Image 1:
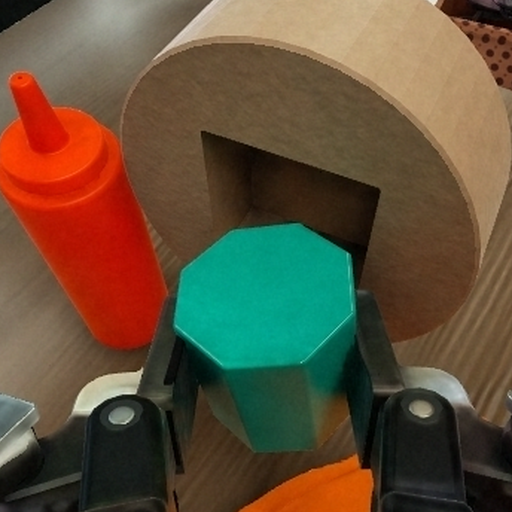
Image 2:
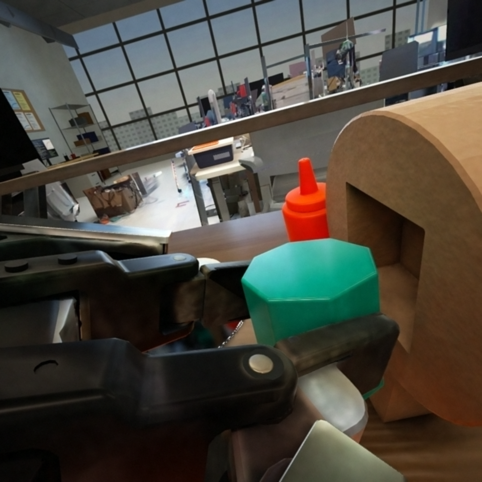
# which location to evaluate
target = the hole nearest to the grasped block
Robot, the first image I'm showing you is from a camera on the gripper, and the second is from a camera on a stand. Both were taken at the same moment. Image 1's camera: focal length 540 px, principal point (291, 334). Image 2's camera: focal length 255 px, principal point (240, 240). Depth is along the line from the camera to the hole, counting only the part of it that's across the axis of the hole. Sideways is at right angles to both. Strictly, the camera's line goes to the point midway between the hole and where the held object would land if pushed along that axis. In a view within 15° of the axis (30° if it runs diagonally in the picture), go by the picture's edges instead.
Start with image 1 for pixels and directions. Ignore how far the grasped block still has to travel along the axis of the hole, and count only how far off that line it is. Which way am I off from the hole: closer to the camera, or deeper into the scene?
Deeper into the scene.

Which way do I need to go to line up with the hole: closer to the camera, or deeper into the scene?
Closer to the camera.

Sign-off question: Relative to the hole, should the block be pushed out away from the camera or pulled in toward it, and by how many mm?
In toward the camera, 10.3 mm

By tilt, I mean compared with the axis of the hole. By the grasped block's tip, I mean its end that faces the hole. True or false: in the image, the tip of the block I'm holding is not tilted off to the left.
False

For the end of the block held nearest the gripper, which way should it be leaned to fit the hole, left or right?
left

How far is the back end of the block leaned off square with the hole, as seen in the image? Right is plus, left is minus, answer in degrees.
23°

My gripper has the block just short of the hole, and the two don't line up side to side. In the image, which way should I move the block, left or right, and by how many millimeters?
Left, 4.6 mm

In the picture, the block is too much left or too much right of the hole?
Too much right

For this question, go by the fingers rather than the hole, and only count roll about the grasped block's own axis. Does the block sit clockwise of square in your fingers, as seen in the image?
No

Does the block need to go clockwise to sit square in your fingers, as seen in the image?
Yes

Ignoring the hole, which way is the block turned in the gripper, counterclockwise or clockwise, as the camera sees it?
It's turned counterclockwise in the gripper.

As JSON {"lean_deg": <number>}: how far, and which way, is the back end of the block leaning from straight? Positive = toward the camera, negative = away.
{"lean_deg": 13}

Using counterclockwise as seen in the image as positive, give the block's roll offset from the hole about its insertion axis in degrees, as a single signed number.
8
